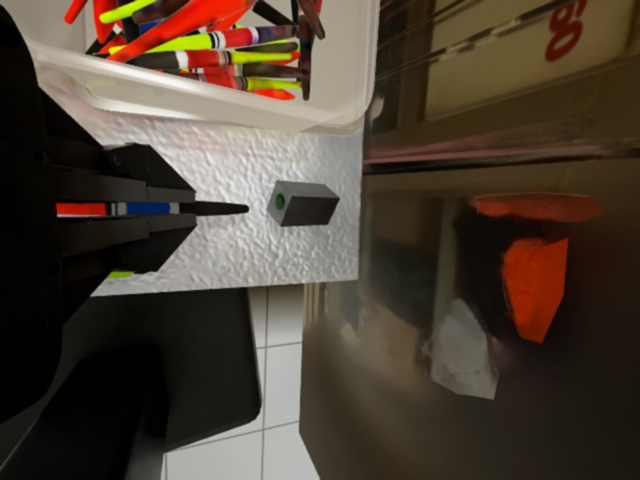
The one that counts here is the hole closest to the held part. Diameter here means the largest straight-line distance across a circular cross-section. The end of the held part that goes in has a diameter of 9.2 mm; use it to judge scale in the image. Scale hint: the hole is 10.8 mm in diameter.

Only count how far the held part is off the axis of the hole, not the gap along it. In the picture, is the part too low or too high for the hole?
It's too low in the picture.

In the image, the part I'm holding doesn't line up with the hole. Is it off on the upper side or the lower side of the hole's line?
lower

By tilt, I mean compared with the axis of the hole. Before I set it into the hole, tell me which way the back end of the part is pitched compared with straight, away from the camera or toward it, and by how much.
Away from the camera by 3°

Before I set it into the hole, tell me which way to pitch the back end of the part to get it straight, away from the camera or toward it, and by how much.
Toward the camera by 3°
